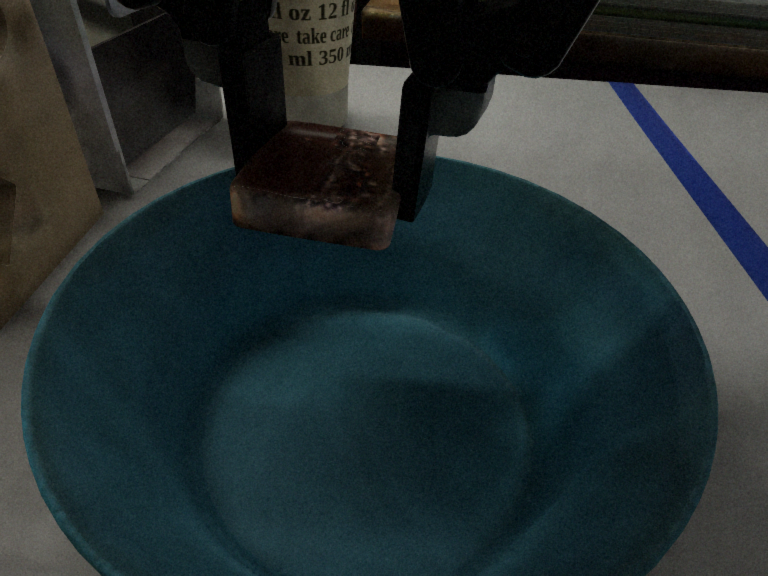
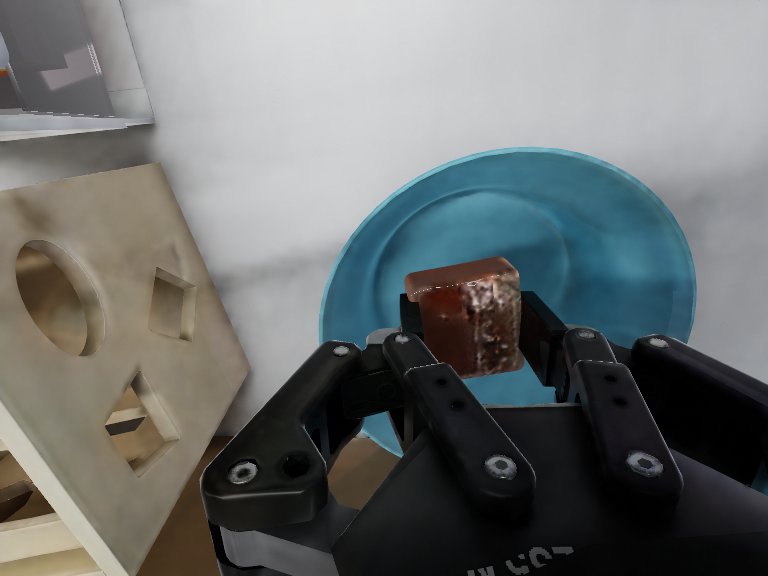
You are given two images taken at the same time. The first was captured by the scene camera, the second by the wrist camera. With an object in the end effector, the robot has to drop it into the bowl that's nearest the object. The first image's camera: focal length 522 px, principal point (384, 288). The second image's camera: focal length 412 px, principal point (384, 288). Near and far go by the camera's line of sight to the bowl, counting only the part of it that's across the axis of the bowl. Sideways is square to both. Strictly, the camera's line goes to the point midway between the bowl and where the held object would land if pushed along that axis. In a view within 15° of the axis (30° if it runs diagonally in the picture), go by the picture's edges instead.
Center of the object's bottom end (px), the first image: (327, 201)
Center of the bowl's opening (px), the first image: (378, 296)
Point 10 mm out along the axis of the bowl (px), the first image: (380, 269)
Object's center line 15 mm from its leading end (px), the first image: (328, 155)
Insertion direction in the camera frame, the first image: [-0.05, 0.75, 0.66]
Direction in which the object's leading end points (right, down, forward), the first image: [-0.08, 0.79, 0.61]
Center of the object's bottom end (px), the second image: (458, 313)
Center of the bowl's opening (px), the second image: (502, 339)
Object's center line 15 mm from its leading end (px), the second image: (465, 328)
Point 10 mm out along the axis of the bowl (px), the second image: (508, 350)
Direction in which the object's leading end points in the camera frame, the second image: [0.01, -0.32, 0.95]
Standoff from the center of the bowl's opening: 13.3 mm
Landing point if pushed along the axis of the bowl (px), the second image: (454, 301)
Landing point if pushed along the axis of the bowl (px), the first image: (328, 237)
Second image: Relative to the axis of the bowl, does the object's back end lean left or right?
Right
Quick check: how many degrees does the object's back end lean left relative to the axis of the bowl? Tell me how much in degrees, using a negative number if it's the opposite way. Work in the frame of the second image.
-1.9
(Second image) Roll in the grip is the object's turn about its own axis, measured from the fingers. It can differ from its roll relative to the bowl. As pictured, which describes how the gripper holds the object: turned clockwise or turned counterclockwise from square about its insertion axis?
It's held turned counterclockwise from square.
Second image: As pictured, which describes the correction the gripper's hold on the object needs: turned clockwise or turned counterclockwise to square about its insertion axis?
It needs to be turned clockwise.
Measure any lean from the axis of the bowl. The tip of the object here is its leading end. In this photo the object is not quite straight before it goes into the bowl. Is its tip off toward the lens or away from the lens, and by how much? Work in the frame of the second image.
Away from the lens, 3.4°
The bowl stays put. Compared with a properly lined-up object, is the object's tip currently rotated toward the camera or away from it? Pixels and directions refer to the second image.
The tip is rotated 3.4° away from the camera.
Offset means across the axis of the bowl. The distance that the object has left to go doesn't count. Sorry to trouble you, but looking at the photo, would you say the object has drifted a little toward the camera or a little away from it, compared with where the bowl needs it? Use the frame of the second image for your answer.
toward
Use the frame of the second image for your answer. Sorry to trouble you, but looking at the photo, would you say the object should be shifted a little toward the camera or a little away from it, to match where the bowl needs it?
away
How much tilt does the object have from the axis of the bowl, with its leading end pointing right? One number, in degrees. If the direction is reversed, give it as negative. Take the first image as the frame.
-1.6
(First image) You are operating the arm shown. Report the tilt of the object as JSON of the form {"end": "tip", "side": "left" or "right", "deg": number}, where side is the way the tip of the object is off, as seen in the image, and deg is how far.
{"end": "tip", "side": "left", "deg": 1.6}
